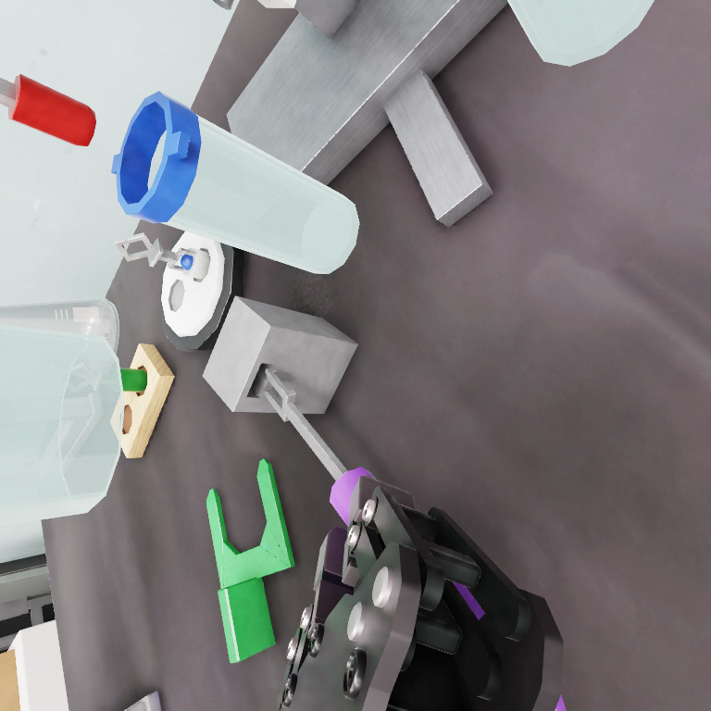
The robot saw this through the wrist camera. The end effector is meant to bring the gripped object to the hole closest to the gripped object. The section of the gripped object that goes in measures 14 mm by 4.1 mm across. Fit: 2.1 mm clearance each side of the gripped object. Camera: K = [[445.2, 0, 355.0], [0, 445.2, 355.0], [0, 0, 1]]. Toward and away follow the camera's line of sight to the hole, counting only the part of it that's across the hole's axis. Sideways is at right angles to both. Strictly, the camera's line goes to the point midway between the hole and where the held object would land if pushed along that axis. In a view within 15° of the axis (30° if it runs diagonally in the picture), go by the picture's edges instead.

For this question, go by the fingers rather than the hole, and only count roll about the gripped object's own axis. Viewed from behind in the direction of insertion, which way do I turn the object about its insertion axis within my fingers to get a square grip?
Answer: Clockwise
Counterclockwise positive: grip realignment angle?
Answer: -18°
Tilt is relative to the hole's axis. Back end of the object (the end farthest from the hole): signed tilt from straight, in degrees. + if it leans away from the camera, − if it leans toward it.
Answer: -5°
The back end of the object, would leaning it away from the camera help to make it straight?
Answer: Yes
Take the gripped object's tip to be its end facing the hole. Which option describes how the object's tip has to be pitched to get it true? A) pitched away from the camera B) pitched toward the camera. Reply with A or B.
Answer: B
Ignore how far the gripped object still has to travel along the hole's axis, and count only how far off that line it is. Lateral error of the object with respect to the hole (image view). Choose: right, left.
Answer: Right
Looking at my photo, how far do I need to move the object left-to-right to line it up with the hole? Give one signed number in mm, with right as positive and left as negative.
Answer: -2.4 mm
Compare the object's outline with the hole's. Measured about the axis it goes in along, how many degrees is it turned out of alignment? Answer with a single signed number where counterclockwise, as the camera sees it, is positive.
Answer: +22 degrees
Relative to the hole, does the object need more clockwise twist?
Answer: Yes.
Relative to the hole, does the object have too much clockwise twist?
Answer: No.
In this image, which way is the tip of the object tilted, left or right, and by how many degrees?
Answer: Right, 5 degrees
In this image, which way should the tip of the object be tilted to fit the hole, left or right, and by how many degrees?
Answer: Left, 5 degrees
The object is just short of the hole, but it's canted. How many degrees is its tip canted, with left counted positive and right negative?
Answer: -5°
